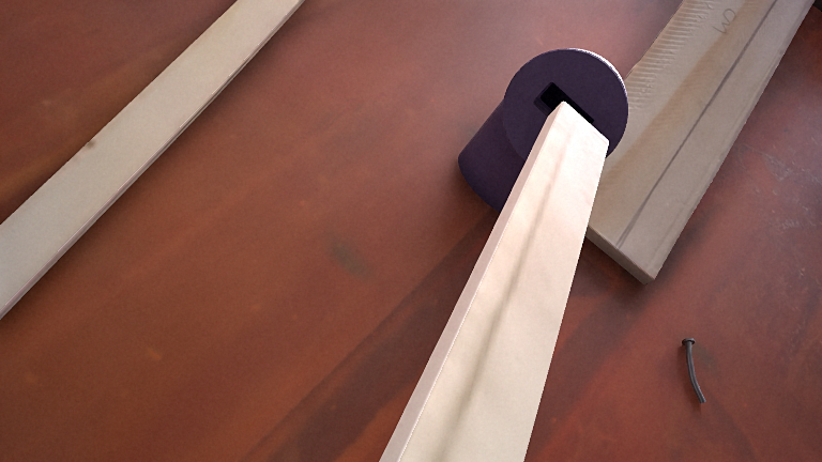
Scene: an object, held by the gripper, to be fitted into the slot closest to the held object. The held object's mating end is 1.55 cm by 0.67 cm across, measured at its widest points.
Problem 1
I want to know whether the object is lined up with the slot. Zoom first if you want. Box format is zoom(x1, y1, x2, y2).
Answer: zoom(490, 50, 650, 210)
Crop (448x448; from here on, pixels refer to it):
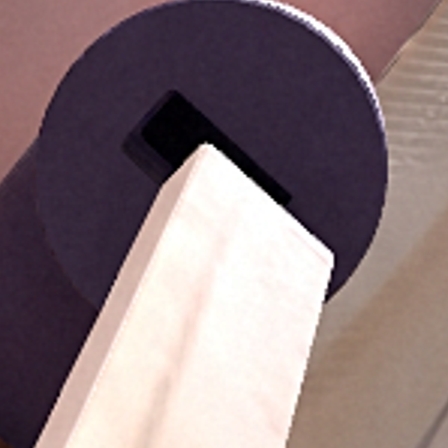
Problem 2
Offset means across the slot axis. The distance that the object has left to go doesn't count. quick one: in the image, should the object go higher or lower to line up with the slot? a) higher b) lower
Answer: a
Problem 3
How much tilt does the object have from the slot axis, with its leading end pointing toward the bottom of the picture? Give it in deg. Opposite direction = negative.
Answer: -12
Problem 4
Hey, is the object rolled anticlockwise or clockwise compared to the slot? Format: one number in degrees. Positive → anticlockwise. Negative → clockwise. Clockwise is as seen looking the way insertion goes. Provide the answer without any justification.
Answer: -1
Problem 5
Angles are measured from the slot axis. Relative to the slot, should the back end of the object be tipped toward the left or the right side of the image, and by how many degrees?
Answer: Toward the right side, 3 degrees
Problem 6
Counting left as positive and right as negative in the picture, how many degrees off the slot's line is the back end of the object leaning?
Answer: 3°
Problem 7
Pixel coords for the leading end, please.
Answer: (247, 222)
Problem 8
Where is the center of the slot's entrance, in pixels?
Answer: (207, 175)
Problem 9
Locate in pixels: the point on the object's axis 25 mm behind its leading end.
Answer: (212, 317)
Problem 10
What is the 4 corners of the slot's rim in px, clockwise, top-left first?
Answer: (172, 84), (300, 203), (241, 263), (115, 146)
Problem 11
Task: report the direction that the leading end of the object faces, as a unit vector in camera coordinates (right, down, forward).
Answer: [0.29, -0.40, 0.87]
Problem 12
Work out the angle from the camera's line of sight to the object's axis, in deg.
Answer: 18
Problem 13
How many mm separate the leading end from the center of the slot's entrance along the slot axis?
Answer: Unclear when looking along the axis: probably 2 to 26 mm. A side view would help.
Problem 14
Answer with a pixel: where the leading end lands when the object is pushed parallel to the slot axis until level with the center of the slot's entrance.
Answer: (259, 199)
